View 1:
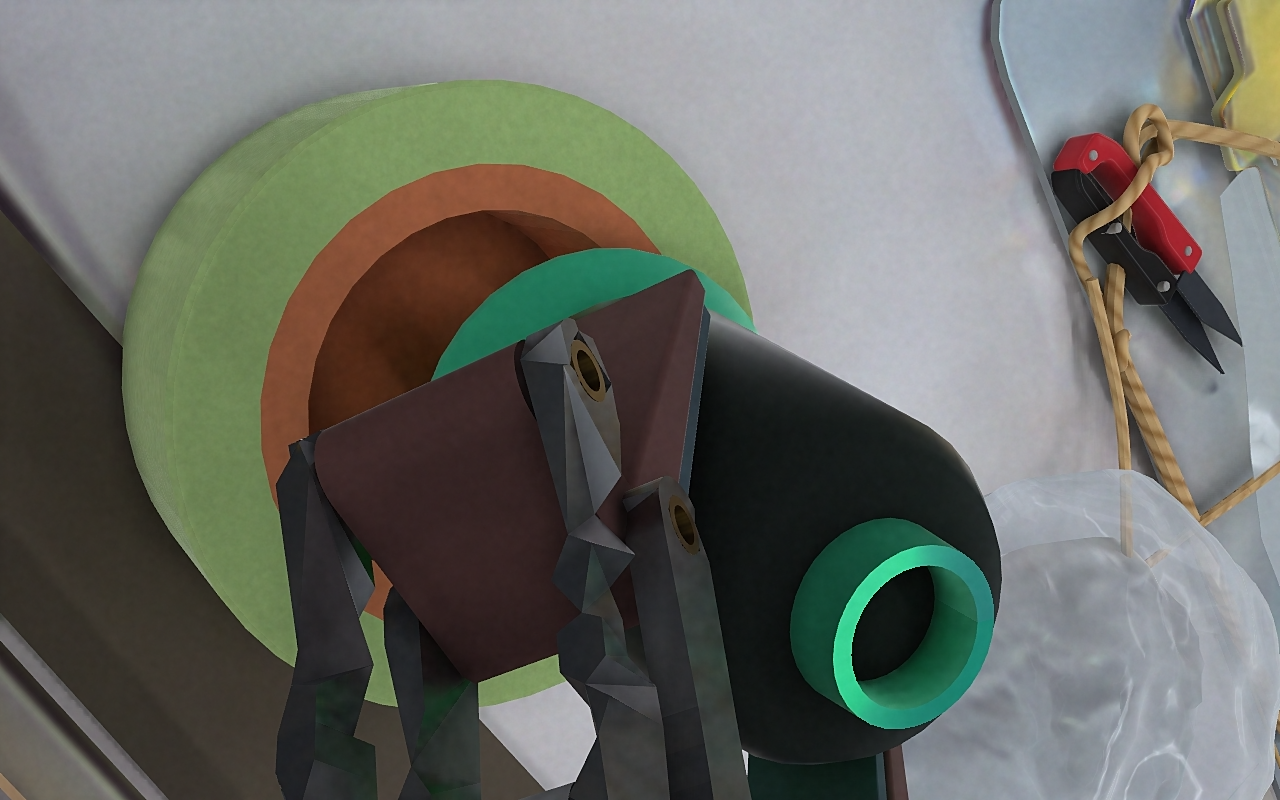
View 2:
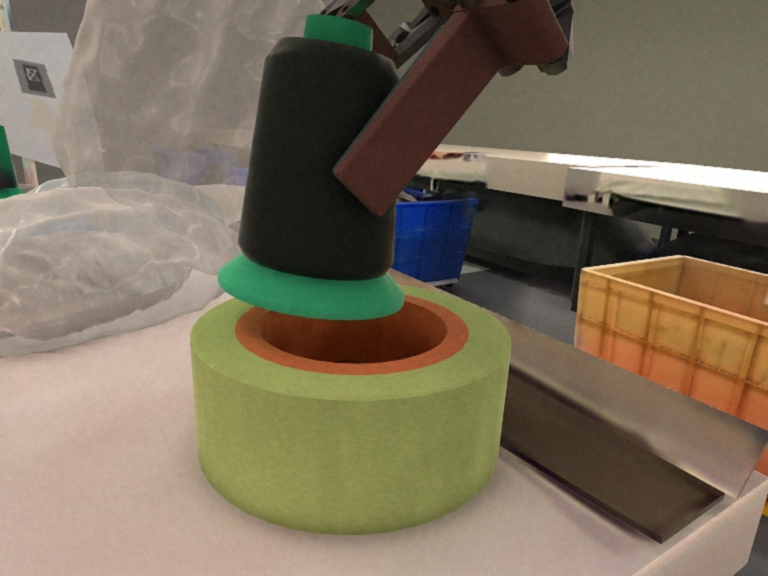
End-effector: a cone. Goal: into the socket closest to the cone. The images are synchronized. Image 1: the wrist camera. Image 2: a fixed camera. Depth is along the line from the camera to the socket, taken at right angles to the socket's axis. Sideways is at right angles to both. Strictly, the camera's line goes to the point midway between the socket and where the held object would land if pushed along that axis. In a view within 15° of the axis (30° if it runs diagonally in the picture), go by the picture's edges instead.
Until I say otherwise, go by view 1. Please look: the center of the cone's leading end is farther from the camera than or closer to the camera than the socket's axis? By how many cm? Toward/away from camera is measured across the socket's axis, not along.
1.67 cm farther

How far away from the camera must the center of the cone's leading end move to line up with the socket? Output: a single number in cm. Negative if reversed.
-1.67

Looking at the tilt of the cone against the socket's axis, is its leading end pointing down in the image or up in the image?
up

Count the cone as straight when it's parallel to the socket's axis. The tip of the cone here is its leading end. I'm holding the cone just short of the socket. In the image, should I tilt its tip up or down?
Down

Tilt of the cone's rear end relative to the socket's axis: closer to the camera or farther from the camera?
closer

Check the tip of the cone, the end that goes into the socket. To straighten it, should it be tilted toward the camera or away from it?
Toward the camera
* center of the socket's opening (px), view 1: (498,406)
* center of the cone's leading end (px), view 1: (604,441)
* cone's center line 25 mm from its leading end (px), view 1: (660,477)
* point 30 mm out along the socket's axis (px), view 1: (574,438)
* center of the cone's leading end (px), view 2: (313,287)
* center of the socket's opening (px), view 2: (353,323)
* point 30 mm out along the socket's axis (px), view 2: (355,244)
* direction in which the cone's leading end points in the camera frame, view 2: [-0.16, 0.95, 0.25]
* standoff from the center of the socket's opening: 1.16 cm
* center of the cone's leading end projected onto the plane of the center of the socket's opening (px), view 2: (313,316)
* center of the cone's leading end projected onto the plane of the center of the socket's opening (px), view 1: (575,429)

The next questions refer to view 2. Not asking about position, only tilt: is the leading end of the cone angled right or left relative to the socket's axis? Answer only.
left

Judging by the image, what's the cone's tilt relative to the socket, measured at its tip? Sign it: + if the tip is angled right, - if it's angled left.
-7.2°
